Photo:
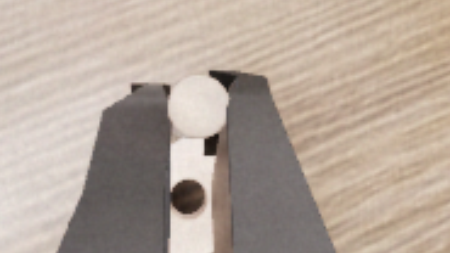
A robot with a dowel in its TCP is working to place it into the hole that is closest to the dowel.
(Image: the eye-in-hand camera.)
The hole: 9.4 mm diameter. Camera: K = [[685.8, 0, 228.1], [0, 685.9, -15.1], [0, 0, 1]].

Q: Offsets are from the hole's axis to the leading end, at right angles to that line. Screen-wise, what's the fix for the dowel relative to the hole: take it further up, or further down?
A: Take it further down on the screen.

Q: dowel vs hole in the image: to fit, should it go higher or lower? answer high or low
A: low

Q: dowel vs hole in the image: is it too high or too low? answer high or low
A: high

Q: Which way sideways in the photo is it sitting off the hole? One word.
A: left

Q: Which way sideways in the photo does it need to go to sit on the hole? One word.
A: right

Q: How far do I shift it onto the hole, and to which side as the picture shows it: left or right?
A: 1.1 mm to the right
